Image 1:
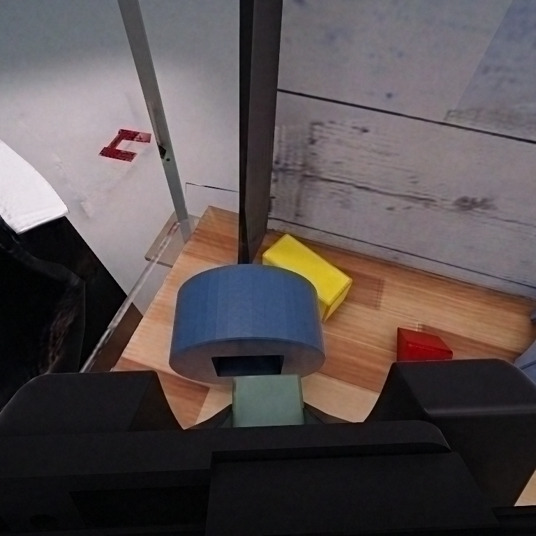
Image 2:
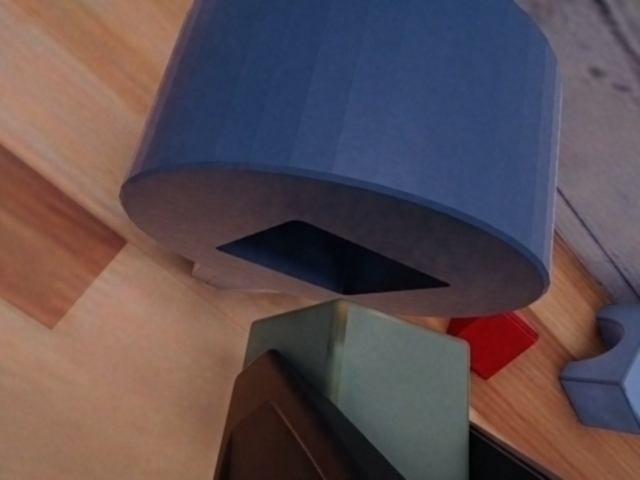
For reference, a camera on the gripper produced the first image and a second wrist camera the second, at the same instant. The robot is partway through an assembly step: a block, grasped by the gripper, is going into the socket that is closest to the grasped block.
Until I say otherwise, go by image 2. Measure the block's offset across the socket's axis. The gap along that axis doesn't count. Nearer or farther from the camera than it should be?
farther
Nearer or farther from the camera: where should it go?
nearer
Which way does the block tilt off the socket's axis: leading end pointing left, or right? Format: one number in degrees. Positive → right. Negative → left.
-4.0
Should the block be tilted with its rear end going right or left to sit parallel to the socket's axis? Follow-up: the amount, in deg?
Left, 4.0°
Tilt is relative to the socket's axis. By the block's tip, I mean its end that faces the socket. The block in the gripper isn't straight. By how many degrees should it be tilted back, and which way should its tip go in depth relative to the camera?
5.3°, tip toward the camera
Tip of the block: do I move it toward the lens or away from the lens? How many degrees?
Toward the lens, 5.3°
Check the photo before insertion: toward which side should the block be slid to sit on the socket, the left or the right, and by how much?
The left, 8 mm
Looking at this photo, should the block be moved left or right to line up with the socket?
It should be moved left.
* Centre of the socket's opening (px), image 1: [248, 366]
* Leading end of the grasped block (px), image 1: [265, 386]
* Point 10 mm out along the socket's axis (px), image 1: [248, 387]
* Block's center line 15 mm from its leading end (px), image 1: [267, 420]
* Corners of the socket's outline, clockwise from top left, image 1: [210, 356], [284, 354], [280, 374], [217, 376]
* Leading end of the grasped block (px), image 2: [356, 329]
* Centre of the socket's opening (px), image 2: [326, 266]
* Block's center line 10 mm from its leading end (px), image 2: [349, 384]
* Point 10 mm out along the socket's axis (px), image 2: [314, 318]
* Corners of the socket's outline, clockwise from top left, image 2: [213, 248], [295, 217], [454, 286], [344, 295]
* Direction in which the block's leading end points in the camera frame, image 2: [0.14, -0.91, 0.40]
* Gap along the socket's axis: 10 mm
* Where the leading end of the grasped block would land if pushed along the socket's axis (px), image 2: [365, 278]
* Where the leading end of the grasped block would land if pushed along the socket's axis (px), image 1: [265, 365]
